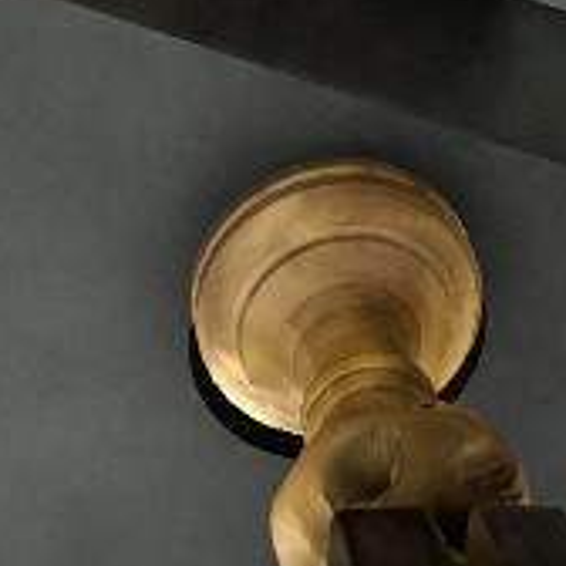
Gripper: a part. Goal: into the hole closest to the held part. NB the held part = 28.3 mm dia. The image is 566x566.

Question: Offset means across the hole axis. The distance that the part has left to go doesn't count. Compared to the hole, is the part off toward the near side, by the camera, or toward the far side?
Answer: Toward the near side, 7 mm.

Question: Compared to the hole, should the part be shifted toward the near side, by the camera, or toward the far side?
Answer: Toward the far side, 7 mm.

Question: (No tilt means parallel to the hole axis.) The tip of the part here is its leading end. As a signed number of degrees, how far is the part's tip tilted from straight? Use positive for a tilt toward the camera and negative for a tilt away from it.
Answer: -2°

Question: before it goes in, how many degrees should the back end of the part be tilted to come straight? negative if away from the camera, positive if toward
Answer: -2°

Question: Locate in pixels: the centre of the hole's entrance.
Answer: (337,337)

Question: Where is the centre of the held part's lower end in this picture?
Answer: (329,283)

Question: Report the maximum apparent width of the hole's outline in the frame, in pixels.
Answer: 302

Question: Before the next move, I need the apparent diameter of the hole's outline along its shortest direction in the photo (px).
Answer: 251

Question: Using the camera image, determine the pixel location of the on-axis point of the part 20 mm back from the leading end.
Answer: (361,383)

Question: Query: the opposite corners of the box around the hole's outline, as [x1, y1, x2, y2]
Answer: [188, 204, 485, 461]

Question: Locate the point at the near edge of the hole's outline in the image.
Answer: (299,211)

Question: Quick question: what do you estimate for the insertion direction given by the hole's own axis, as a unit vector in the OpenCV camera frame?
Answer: [-0.04, -0.59, 0.80]

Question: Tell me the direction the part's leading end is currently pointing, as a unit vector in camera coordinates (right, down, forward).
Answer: [-0.03, -0.57, 0.82]

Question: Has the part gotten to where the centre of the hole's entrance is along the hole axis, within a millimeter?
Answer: Yes

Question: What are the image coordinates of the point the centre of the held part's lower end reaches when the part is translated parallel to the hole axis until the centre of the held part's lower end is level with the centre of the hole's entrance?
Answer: (328,279)

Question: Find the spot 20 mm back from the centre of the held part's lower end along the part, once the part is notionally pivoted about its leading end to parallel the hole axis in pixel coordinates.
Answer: (361,389)
